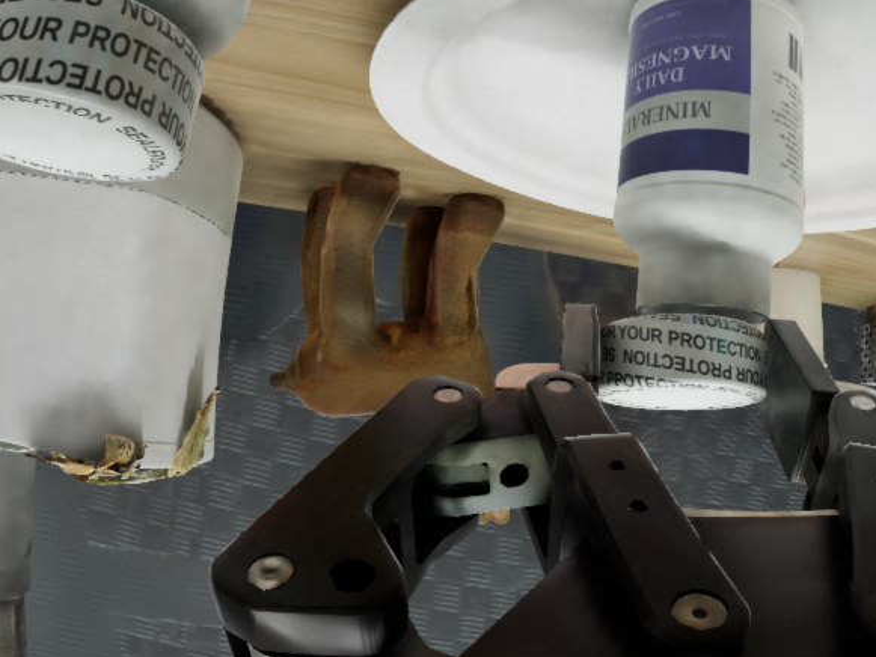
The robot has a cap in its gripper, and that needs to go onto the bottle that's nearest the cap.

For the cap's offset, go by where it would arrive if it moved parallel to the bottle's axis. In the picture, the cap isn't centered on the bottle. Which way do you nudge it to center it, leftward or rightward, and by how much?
Rightward, 5 mm

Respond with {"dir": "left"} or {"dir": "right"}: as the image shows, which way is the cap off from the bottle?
{"dir": "left"}

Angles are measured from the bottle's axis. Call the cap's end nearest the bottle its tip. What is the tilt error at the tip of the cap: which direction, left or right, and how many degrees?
Left, 4°

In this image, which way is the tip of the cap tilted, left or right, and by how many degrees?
Left, 4 degrees

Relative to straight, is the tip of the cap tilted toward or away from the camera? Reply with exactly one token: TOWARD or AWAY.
AWAY
